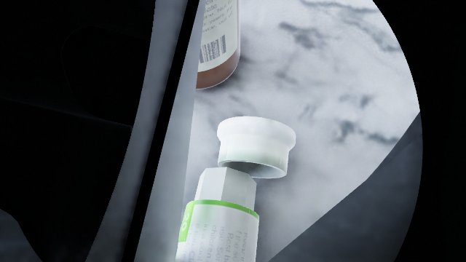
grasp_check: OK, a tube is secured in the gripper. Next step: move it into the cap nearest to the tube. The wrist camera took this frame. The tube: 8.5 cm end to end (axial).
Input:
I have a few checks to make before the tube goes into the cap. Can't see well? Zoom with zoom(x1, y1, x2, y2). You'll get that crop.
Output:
zoom(130, 92, 300, 262)
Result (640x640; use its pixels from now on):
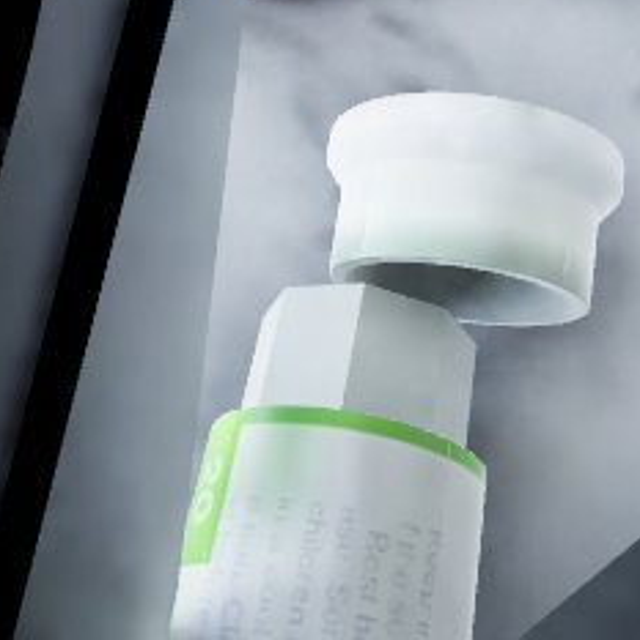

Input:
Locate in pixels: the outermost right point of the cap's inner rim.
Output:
[572, 312]

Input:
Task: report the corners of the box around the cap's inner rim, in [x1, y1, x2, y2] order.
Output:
[345, 262, 572, 322]

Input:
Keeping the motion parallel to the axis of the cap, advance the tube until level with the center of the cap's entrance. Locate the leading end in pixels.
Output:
[376, 287]

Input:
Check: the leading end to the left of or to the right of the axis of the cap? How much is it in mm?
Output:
left, 9.1 mm

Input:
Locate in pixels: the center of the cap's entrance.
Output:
[457, 295]

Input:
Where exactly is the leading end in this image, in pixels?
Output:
[369, 330]

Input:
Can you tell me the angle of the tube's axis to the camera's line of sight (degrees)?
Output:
67°

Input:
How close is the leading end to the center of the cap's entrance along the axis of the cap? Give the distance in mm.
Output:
5.0 mm

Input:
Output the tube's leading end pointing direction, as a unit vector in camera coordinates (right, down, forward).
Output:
[0.15, -0.82, 0.55]

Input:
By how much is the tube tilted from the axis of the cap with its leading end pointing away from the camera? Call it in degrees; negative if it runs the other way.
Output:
+13

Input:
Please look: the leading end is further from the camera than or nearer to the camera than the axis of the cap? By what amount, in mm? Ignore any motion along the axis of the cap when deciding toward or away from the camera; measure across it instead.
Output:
further, 2.2 mm

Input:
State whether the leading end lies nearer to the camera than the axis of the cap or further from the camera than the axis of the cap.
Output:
further
